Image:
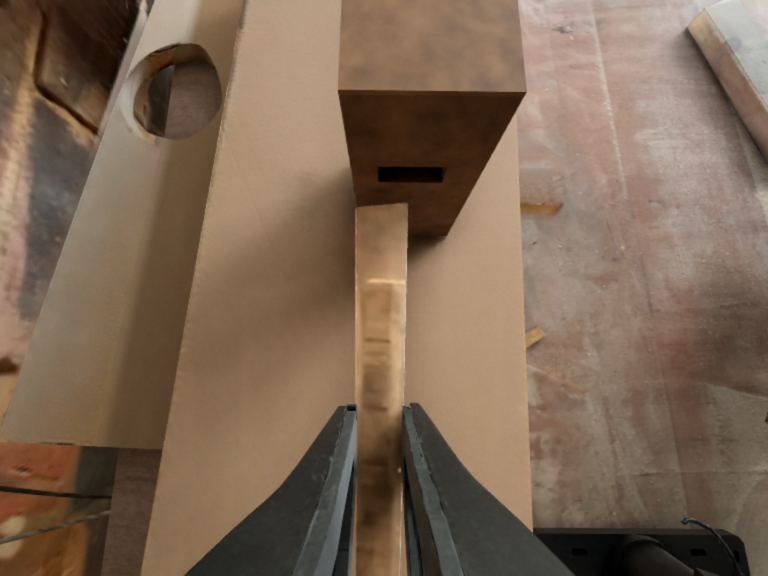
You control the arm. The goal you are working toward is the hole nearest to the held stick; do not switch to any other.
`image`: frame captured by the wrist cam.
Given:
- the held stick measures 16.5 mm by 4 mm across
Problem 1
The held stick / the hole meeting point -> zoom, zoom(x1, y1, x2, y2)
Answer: zoom(220, 140, 480, 400)
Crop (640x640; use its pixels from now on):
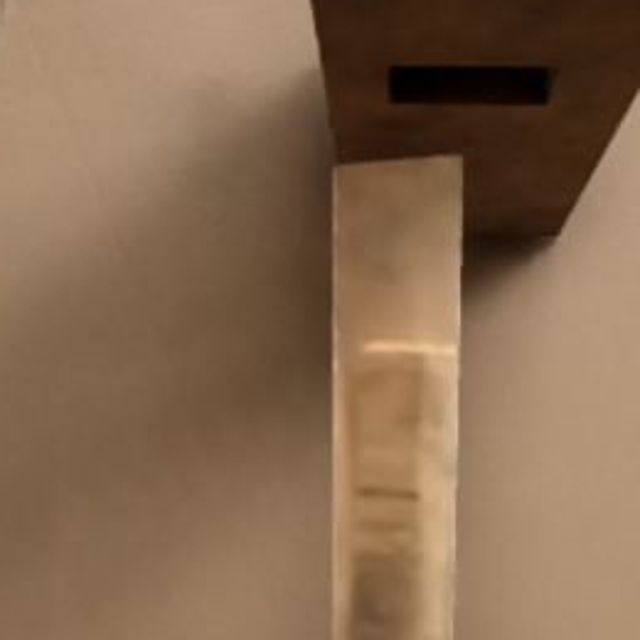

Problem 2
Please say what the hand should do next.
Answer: Swing the held stick's rear end 6° nearer to the camera, pivoting on its leading end. Shift the held stick 9 mm to the right. Then guide it straight in.

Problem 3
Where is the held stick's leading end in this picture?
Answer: [400, 158]

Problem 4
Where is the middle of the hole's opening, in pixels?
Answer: [471, 86]

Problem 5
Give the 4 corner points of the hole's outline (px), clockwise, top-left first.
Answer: [387, 65], [561, 67], [547, 105], [388, 103]

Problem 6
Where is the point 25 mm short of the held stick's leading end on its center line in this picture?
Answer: [401, 351]

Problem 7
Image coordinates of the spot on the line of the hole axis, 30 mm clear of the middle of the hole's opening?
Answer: [473, 310]

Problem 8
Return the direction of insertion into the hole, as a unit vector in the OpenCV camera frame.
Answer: [0.01, -0.98, 0.20]

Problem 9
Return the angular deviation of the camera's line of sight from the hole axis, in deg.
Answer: 59

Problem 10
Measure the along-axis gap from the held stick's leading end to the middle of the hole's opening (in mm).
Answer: 9

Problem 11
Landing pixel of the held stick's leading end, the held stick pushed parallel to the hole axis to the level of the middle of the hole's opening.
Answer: [400, 92]

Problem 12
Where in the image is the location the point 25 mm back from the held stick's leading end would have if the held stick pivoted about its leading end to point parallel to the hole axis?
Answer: [398, 347]

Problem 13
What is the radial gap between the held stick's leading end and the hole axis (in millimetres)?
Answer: 9
